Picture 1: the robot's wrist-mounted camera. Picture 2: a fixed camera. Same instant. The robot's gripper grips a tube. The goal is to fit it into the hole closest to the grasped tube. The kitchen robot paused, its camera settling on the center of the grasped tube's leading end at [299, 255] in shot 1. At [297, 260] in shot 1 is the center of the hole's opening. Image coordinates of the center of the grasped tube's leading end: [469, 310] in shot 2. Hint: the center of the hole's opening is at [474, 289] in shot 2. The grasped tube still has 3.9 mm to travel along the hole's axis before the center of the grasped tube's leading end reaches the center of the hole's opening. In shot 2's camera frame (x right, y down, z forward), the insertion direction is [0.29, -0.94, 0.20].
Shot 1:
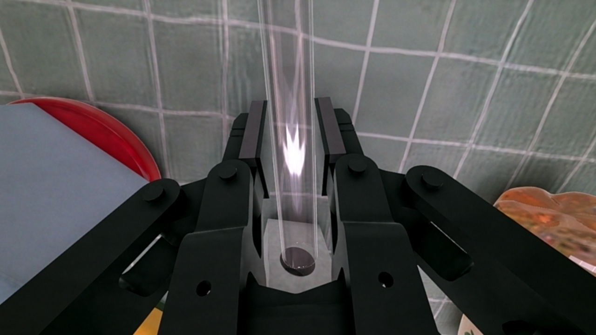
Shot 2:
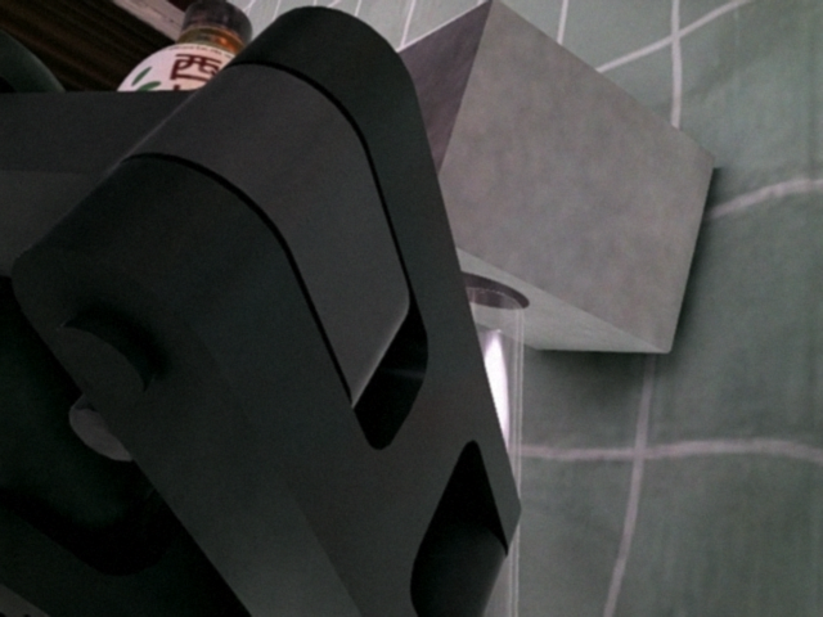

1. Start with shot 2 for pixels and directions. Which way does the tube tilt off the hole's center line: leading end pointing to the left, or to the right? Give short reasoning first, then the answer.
Leading end at [469, 310]
10 mm back along its center line: [467, 360]
If it were straight, that would be at [454, 361]
The difference has a component of 11.4 px to the right
At about 5.52 px/mm, that's 11.4 / 5.52 = 2.1 mm
Its tail end leans asin(2.1 / 10) = 12° that way, so its leading end points to the left
Final answer: Left
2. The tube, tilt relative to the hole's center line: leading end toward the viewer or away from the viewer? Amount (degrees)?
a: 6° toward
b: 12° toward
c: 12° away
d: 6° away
c
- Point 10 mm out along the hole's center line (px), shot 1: [302, 247]
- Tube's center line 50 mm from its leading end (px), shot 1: [295, 174]
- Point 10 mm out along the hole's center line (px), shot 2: [460, 340]
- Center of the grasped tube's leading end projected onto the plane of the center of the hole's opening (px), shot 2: [475, 290]
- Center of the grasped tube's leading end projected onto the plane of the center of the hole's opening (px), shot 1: [298, 260]
